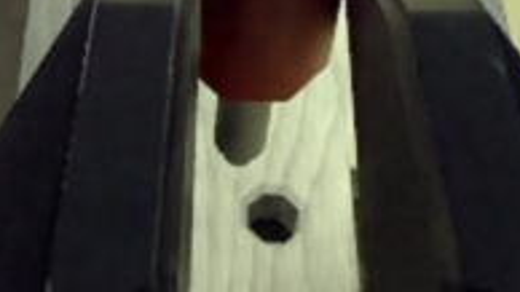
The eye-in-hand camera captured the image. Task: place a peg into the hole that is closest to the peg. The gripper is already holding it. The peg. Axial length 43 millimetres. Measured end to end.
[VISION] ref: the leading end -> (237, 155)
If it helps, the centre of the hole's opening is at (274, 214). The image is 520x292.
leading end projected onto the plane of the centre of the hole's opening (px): (217, 275)
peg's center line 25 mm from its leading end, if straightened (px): (260, 25)
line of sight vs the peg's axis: 30 degrees
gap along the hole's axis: 30.0 mm
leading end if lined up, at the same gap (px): (302, 91)

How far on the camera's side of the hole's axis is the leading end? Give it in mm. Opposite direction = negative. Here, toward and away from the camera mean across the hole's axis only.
10.4

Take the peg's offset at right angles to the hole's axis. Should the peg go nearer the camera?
No
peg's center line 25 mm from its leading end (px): (253, 27)
